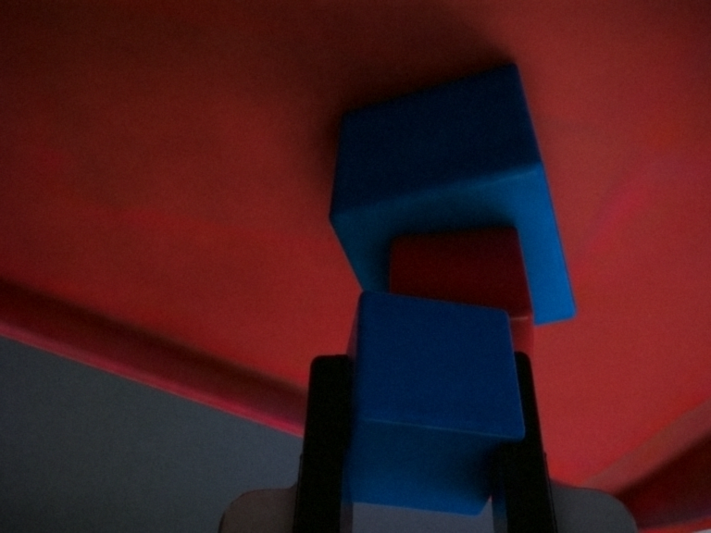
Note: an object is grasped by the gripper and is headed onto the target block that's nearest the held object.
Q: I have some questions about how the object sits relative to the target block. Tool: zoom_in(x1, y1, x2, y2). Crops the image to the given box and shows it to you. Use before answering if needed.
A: zoom_in(210, 103, 640, 533)
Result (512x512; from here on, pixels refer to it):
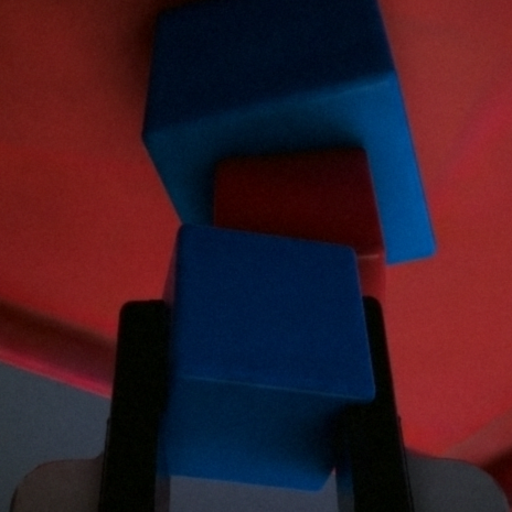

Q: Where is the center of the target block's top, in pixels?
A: (303, 313)

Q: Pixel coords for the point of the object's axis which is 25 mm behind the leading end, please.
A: (252, 414)

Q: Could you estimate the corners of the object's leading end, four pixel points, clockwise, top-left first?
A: (179, 217), (356, 242), (309, 348), (153, 328)

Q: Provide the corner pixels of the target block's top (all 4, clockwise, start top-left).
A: (212, 262), (387, 250), (385, 360), (230, 368)

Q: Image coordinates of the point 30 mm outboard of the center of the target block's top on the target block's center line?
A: (315, 462)

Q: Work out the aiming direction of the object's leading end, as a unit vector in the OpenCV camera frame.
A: [0.04, -0.69, 0.72]

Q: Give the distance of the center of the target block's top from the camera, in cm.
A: 16.1 cm

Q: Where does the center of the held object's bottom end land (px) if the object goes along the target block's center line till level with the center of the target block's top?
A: (249, 281)

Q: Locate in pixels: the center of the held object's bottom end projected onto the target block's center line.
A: (303, 320)

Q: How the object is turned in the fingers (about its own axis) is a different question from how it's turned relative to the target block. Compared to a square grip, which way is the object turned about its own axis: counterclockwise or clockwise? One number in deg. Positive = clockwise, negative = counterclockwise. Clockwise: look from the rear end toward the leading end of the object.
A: +13

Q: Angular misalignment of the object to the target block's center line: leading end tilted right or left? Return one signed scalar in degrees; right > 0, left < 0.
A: 0

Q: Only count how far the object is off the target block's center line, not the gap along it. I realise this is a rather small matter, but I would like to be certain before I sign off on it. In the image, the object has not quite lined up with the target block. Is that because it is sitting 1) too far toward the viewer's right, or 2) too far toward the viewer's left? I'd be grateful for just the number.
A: 2

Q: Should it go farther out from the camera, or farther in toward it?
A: Farther out from the camera, 9.1 mm.

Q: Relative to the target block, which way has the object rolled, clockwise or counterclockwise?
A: Clockwise

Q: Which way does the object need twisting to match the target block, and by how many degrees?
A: Counterclockwise, 18°

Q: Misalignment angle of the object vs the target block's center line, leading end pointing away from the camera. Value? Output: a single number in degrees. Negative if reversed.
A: -3

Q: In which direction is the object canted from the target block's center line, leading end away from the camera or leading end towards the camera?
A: Towards

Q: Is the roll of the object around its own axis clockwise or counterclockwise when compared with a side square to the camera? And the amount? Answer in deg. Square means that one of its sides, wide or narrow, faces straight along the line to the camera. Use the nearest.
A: Clockwise, 13°
